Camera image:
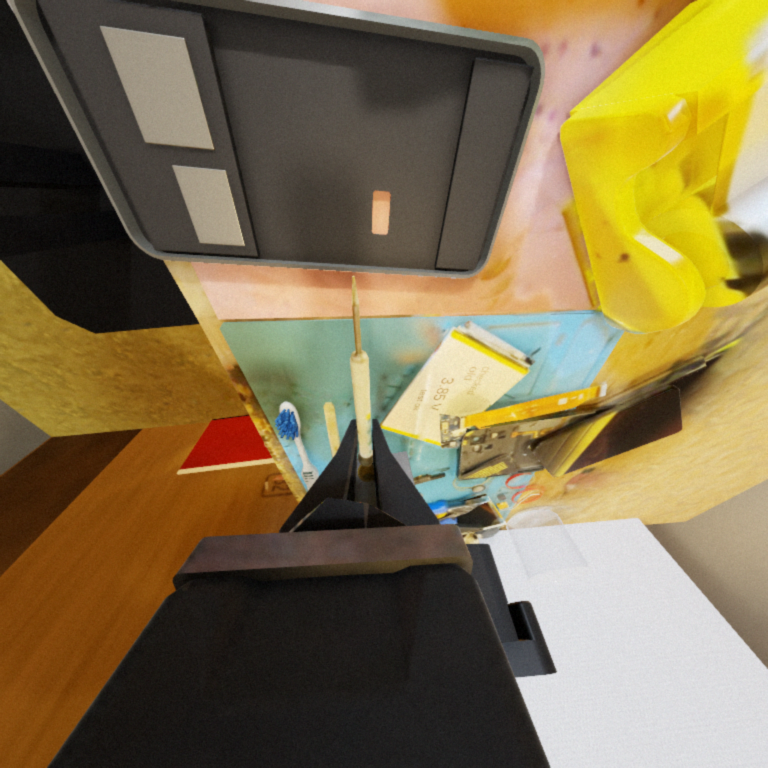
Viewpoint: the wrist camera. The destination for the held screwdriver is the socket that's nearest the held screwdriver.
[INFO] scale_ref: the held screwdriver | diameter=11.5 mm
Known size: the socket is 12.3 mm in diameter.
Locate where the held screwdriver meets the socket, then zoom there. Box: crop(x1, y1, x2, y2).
crop(330, 390, 430, 490)
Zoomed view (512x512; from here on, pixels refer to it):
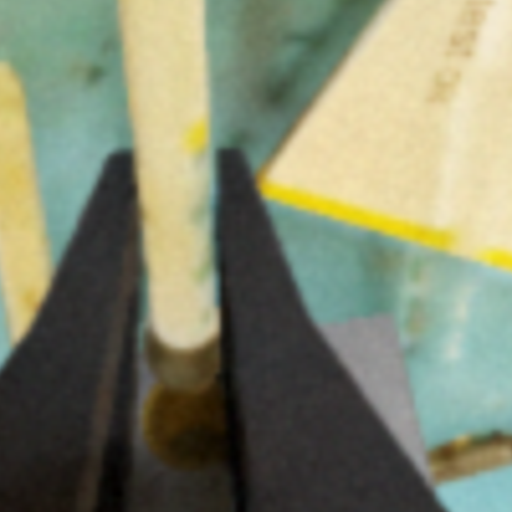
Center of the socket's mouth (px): (193, 417)
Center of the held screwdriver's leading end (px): (186, 365)
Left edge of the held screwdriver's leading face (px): (152, 370)
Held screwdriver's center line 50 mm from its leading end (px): (171, 160)
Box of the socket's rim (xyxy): [149, 374, 236, 462]
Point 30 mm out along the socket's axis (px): (185, 337)
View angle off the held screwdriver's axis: 26 degrees
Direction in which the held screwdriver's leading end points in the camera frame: [-0.02, 0.70, 0.71]
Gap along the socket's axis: 3.7 mm
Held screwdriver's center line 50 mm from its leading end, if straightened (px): (169, 202)
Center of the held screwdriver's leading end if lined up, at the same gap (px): (192, 408)
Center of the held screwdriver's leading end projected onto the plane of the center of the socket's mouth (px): (187, 374)
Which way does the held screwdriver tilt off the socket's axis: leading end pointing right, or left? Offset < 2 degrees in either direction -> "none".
none
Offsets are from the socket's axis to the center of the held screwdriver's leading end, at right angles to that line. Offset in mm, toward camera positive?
-6.2 mm
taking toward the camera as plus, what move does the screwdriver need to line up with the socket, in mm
+6.2 mm
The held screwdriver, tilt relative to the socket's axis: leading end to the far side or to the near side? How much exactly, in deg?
Near side, 6 degrees
